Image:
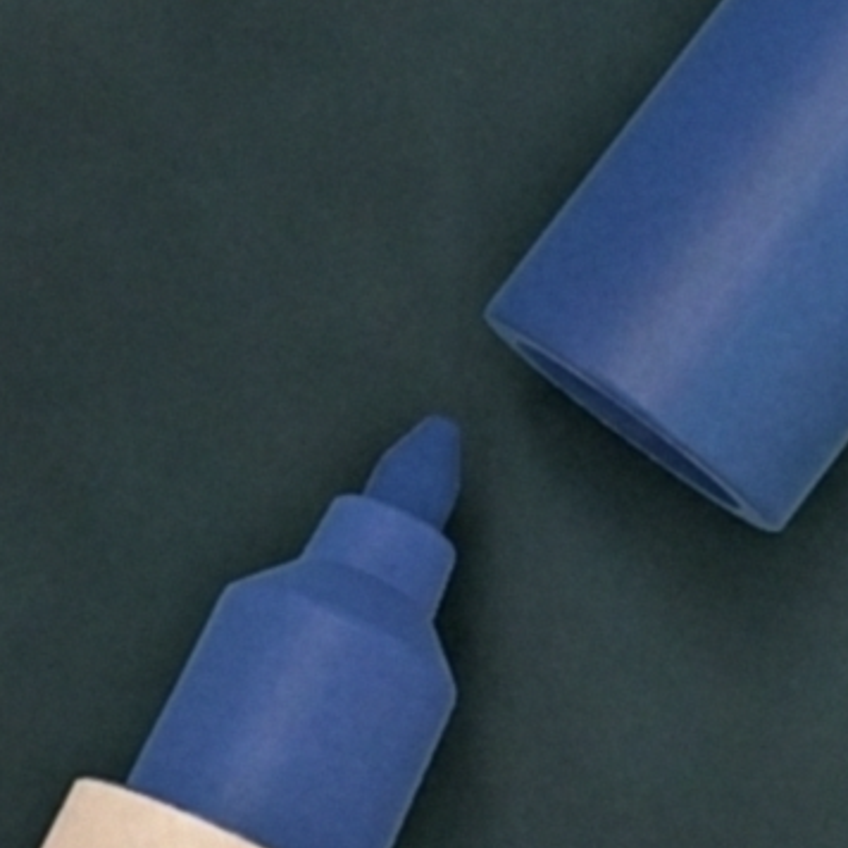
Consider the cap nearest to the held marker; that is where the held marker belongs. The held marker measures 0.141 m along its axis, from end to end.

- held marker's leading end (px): [446, 420]
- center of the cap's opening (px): [626, 424]
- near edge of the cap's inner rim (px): [637, 418]
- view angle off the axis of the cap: 86°
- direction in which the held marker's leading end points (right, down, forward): [0.42, -0.86, 0.29]
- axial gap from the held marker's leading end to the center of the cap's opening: 5.4 mm
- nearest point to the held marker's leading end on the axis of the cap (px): [563, 507]
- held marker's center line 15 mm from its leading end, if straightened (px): [276, 643]
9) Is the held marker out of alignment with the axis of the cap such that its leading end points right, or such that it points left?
left
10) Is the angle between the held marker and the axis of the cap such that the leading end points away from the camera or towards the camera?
away
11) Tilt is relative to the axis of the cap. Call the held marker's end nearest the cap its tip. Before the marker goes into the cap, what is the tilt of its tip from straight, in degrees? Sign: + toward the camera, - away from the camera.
-18°
